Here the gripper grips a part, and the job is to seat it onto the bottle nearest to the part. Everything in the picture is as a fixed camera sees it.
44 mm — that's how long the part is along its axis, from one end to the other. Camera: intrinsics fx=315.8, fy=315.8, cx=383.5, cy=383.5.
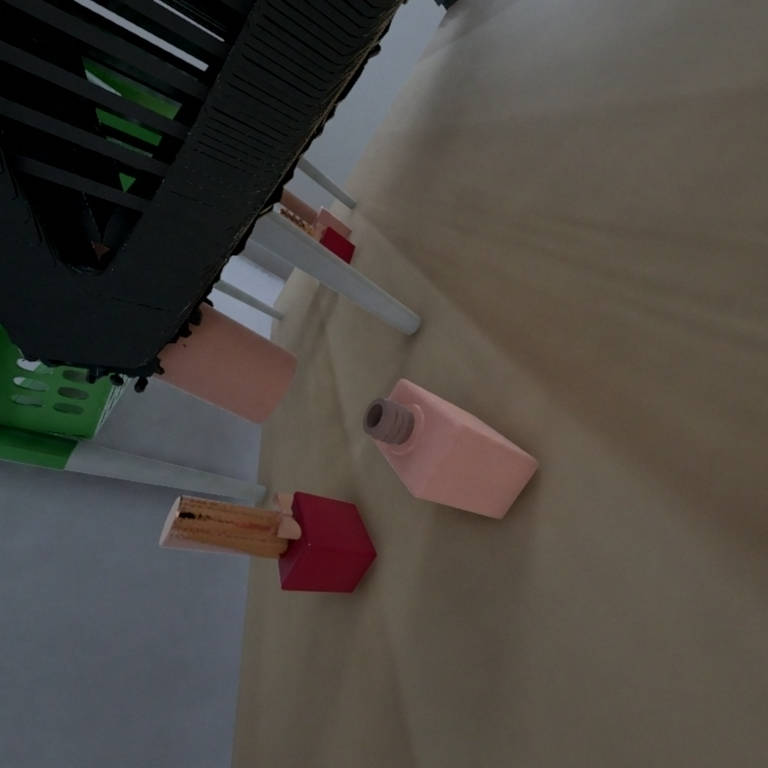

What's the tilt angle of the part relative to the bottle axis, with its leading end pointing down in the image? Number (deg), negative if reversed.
5.9
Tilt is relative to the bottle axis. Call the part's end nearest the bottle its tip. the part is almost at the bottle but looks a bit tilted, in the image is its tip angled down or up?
its tip is angled down.
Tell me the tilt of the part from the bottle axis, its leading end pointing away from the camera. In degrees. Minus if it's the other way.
0.9
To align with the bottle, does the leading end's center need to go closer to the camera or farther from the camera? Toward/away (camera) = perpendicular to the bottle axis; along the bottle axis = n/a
Closer
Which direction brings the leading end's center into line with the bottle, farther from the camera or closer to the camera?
Closer
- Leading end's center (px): (274, 388)
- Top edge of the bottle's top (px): (381, 397)
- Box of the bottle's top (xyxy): [362, 397, 387, 434]
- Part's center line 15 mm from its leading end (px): (205, 352)
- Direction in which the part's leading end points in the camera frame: [0.71, 0.47, 0.52]
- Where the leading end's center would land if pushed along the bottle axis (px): (367, 424)
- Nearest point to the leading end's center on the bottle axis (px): (281, 376)
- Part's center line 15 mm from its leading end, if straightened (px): (201, 359)
